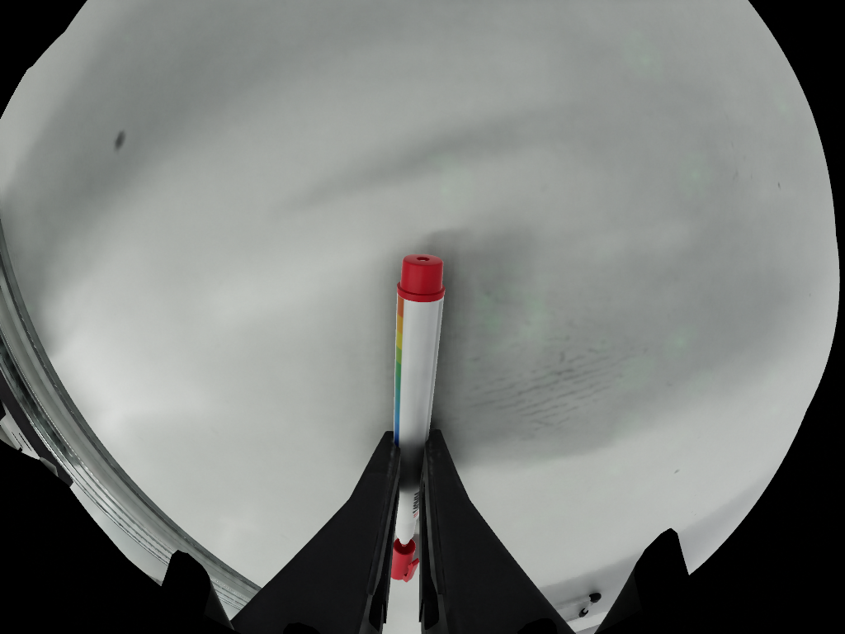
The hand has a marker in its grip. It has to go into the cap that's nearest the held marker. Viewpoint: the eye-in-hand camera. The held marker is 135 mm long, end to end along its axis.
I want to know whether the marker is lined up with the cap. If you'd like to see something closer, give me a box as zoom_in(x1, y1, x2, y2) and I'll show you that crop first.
zoom_in(360, 490, 460, 590)
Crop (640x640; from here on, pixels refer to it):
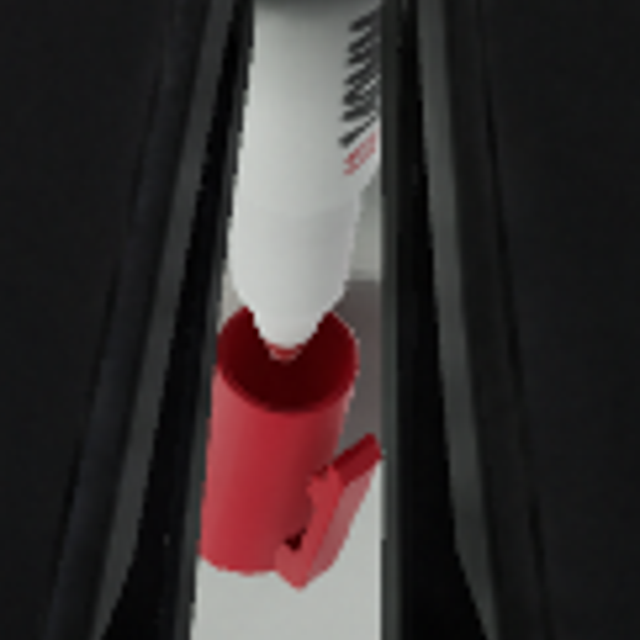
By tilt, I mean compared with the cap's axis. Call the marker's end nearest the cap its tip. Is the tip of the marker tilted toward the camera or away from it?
away
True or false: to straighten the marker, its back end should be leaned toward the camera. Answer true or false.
false
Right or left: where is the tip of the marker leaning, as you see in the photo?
right
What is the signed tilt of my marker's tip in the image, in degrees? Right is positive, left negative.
4°
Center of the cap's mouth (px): (287, 354)
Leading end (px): (284, 353)
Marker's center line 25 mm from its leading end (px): (292, 216)
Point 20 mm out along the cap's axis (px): (314, 242)
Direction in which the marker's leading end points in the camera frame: [-0.06, 0.89, 0.45]
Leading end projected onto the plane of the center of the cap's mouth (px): (283, 358)
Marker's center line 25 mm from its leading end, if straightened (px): (318, 207)
